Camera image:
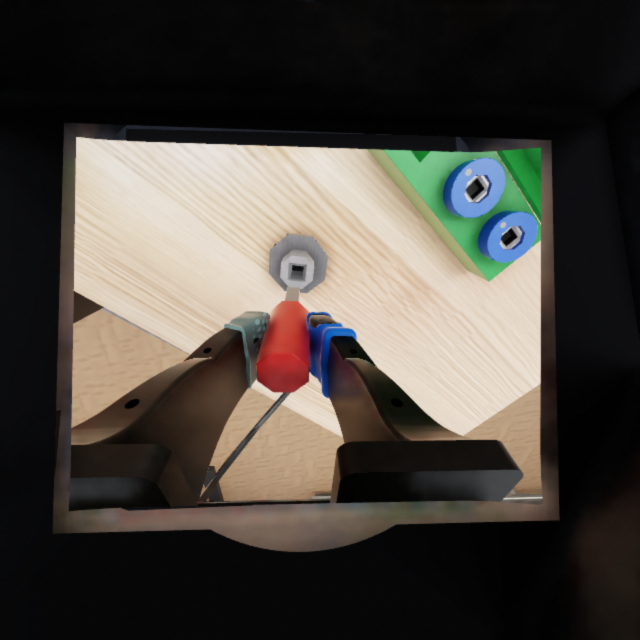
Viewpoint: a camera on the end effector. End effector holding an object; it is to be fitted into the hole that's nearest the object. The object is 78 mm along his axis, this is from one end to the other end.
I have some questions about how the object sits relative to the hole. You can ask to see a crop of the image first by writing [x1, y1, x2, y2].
[240, 240, 340, 340]
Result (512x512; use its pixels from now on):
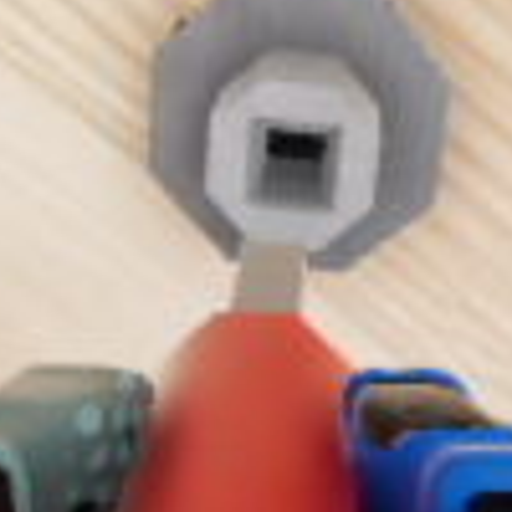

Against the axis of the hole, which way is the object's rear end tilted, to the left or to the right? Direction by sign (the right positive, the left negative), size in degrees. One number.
1

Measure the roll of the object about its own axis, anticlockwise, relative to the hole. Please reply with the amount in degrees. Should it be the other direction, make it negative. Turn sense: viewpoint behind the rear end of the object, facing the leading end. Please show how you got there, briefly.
Across its leading end, its midline runs from [245, 264] to [303, 266]
Matched to the hole, that would run from [245, 262] to [303, 268]
So it's rolled about 5° anticlockwise
=> 5

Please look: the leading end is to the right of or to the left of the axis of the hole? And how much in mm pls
0.3 mm left

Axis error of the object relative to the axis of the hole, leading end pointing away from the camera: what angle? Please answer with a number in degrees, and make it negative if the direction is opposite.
-1

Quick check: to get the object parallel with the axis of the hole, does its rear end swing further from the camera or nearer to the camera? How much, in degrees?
1° nearer

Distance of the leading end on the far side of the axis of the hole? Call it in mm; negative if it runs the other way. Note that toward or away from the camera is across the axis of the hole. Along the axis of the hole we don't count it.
3.3

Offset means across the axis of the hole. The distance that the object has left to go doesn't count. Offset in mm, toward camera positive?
-3.3 mm

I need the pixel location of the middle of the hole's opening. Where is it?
[292, 166]

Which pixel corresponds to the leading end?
[274, 265]

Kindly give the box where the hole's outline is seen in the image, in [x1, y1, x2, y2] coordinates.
[246, 120, 338, 211]

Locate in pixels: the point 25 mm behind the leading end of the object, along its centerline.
[262, 356]

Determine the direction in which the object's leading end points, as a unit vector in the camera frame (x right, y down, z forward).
[-0.04, -0.48, 0.88]

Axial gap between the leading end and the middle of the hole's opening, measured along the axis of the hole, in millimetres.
31.0 mm

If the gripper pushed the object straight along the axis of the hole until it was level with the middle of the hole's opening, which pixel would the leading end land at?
[286, 188]

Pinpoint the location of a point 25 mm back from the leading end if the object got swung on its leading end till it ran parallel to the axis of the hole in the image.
[261, 350]
